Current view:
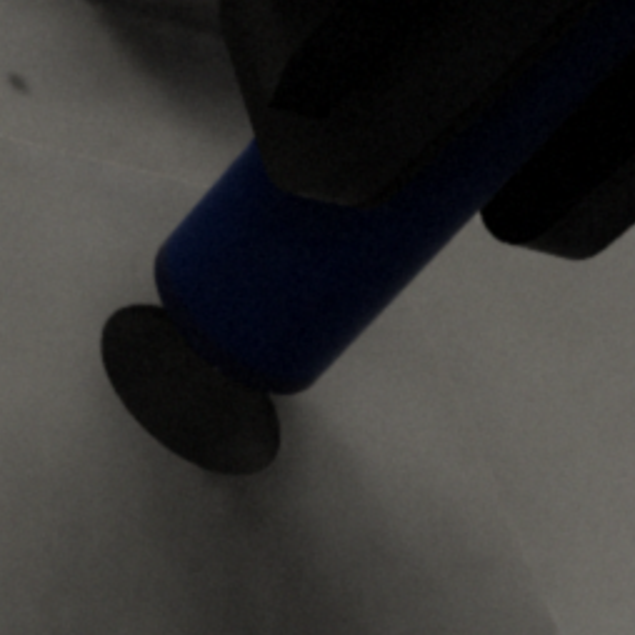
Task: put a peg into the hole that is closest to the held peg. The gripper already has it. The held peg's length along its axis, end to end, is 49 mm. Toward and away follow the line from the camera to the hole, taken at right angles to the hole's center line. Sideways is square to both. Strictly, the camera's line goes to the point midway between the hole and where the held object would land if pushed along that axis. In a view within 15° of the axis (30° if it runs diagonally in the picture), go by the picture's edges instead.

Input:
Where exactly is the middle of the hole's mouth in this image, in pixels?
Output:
[192, 388]

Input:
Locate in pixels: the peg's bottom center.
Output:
[235, 316]

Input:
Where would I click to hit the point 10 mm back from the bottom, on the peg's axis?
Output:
[310, 234]

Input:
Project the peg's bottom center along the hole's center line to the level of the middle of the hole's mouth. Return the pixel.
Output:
[206, 349]

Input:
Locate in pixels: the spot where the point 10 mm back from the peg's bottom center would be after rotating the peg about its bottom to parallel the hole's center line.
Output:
[310, 232]

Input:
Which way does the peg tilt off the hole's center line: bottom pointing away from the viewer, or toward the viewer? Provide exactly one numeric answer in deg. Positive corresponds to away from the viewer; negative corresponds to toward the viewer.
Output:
1

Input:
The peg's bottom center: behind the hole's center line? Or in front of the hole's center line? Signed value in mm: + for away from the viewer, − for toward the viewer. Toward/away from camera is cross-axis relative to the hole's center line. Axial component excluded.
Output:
5.5

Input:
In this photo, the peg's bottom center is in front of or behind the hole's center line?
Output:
Behind
